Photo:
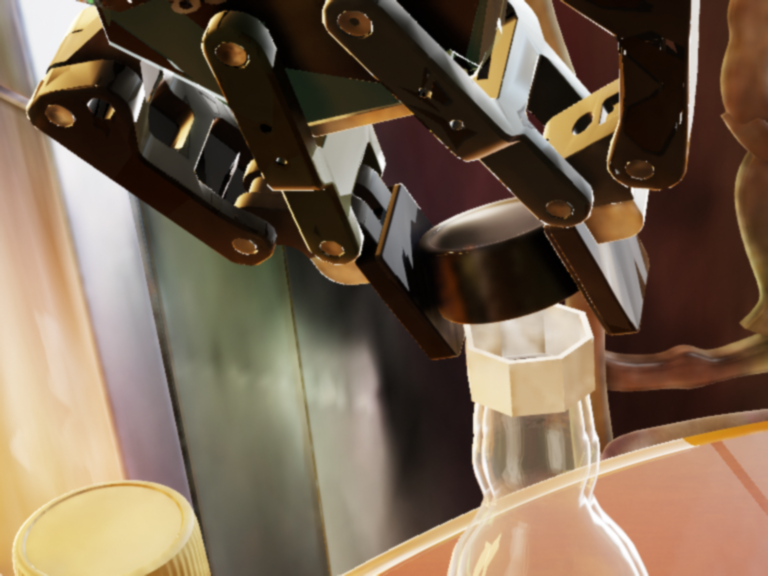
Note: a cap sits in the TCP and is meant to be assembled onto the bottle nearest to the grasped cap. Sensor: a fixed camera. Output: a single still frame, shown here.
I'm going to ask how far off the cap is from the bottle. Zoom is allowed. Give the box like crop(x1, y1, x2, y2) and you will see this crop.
crop(380, 190, 640, 450)
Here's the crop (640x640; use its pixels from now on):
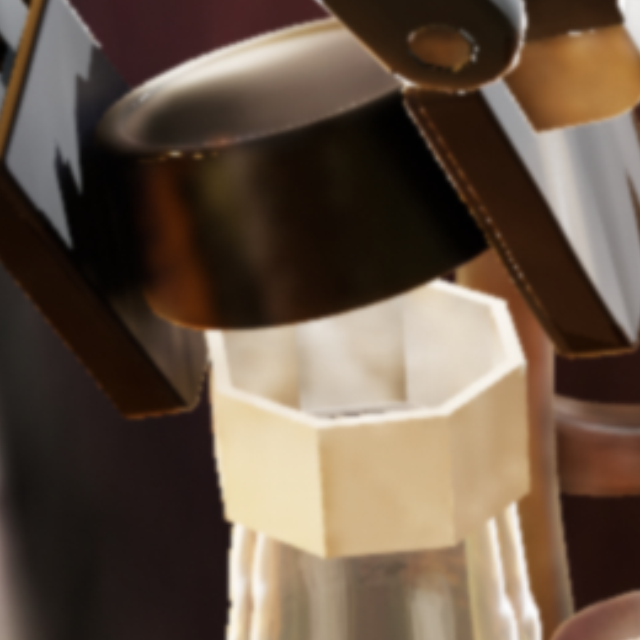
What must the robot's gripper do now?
Swing the cap's top 12 degrees right and 9 degrees closer to the camera, pivoting on its leading end. Shift the cap 2.1 mm right and 2.2 mm farther from the camera. Then guide it straight on.
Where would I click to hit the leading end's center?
(333, 254)
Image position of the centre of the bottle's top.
(362, 345)
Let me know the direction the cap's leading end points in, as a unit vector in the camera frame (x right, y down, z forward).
[0.30, 0.91, 0.29]
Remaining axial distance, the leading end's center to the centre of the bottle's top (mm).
10.6 mm
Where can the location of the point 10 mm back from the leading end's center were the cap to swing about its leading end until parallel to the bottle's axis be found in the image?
(327, 154)
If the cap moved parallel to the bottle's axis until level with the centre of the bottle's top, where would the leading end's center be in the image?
(340, 358)
